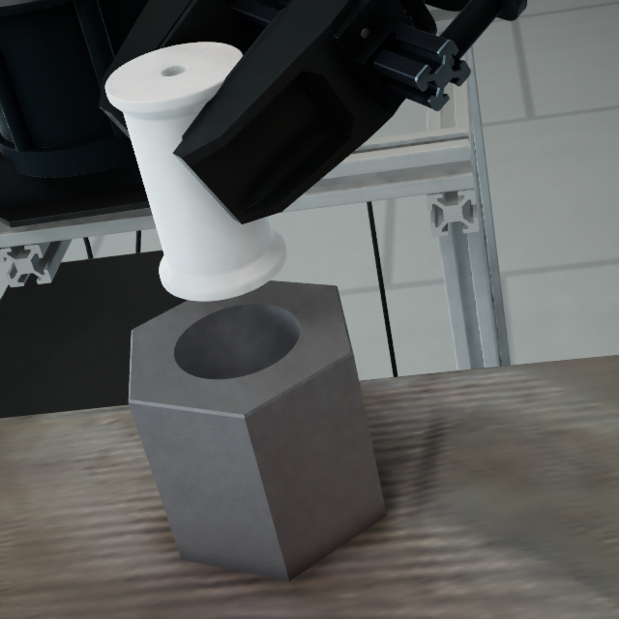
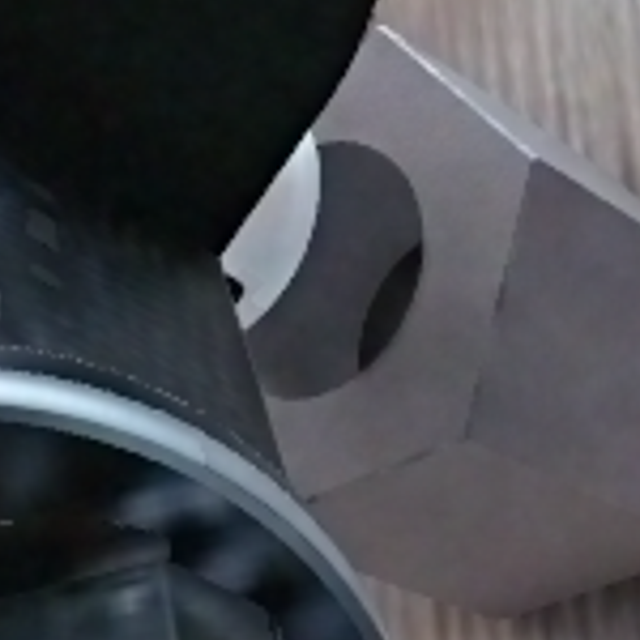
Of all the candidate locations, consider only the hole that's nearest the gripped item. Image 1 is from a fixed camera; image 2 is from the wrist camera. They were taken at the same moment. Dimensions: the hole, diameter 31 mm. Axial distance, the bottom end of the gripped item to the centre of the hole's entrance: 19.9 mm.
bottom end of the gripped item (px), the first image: (224, 265)
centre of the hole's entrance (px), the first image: (236, 340)
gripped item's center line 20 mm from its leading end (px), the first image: (204, 190)
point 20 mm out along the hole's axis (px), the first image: (218, 269)
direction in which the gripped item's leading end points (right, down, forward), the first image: [0.18, 0.82, 0.55]
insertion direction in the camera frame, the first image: [0.19, 0.82, 0.53]
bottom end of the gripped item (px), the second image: (211, 215)
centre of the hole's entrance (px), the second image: (312, 267)
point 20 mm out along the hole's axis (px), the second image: (197, 209)
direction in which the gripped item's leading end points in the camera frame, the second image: [0.71, 0.39, 0.59]
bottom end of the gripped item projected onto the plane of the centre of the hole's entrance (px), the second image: (325, 272)
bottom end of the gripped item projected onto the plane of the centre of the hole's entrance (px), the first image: (242, 334)
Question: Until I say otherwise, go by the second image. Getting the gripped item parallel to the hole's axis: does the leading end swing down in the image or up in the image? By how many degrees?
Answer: 1° down
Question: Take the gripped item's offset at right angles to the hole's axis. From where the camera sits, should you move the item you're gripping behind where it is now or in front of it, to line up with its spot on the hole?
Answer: Behind
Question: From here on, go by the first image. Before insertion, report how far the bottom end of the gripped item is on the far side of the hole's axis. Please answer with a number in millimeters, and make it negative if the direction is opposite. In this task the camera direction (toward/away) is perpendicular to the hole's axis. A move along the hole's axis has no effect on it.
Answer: 1.6
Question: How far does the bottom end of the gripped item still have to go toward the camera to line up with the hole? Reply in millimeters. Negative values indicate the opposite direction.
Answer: 1.6
